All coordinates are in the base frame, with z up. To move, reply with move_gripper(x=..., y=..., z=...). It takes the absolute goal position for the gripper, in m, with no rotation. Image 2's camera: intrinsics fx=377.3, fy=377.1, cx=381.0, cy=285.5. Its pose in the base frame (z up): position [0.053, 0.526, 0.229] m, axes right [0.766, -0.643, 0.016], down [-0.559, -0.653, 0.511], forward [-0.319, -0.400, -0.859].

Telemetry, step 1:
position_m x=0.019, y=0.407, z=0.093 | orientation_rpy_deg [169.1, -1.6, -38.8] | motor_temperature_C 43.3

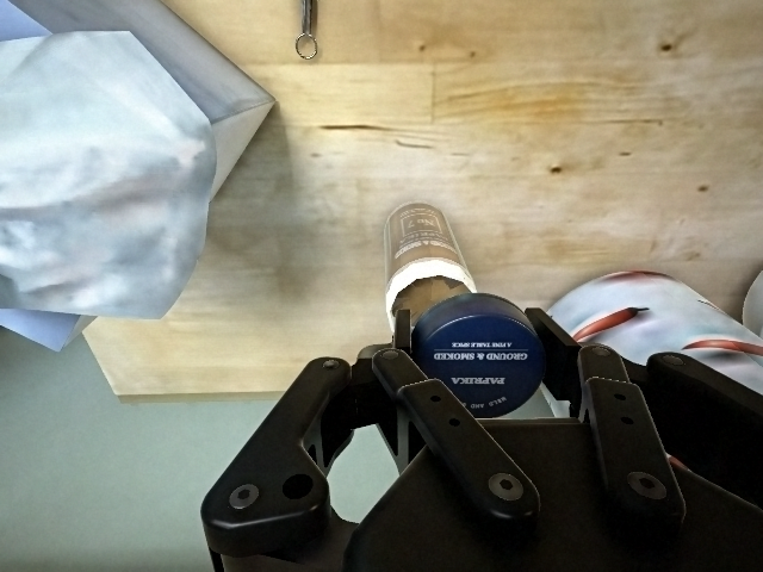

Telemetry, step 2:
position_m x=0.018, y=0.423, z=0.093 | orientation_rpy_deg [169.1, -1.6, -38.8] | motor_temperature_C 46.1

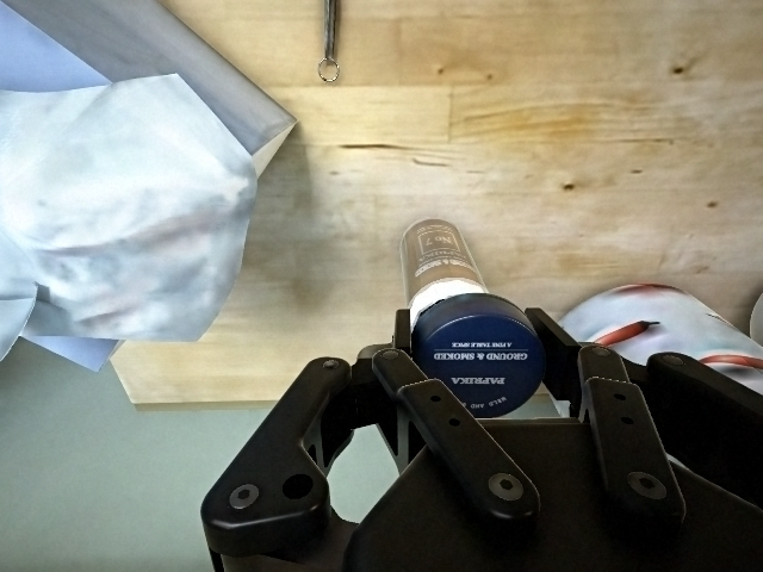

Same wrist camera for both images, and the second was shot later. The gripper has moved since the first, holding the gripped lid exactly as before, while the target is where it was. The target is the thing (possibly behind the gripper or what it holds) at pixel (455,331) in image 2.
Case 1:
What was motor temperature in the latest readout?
46.1 C

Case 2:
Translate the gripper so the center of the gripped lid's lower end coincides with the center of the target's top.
move_gripper(x=0.009, y=0.412, z=0.064)

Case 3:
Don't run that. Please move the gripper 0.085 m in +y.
move_gripper(x=0.018, y=0.508, z=0.093)

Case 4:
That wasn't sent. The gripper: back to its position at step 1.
move_gripper(x=0.019, y=0.407, z=0.093)
